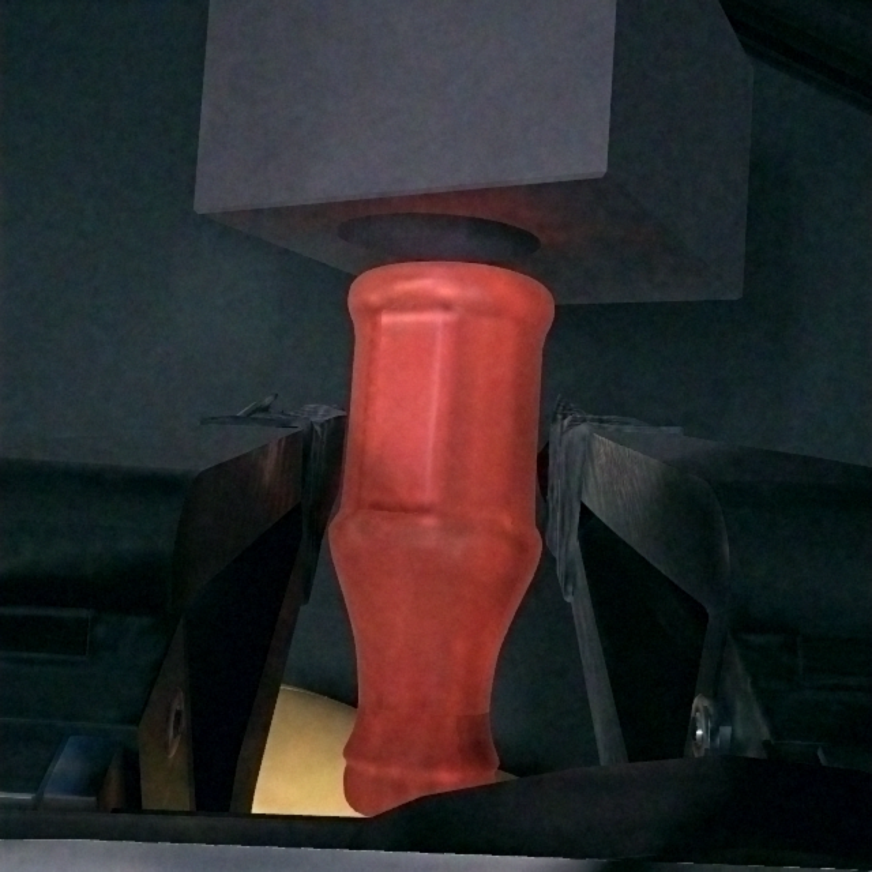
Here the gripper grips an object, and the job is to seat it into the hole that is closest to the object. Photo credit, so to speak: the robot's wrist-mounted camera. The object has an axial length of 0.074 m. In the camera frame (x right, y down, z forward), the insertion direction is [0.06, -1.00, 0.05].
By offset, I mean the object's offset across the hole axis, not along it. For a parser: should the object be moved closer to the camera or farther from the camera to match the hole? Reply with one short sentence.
It should be moved farther from the camera.
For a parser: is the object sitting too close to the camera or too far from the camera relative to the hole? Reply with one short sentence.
It is too close to the camera.
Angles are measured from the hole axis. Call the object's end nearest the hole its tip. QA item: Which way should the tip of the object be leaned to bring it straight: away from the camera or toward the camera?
The tip should be leaned 6° toward the camera.
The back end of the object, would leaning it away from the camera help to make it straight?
Yes
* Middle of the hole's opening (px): (438, 239)
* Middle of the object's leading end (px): (452, 288)
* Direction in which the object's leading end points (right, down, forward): [0.06, -0.99, 0.15]
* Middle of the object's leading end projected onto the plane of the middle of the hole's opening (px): (456, 229)
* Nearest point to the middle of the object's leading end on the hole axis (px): (434, 295)
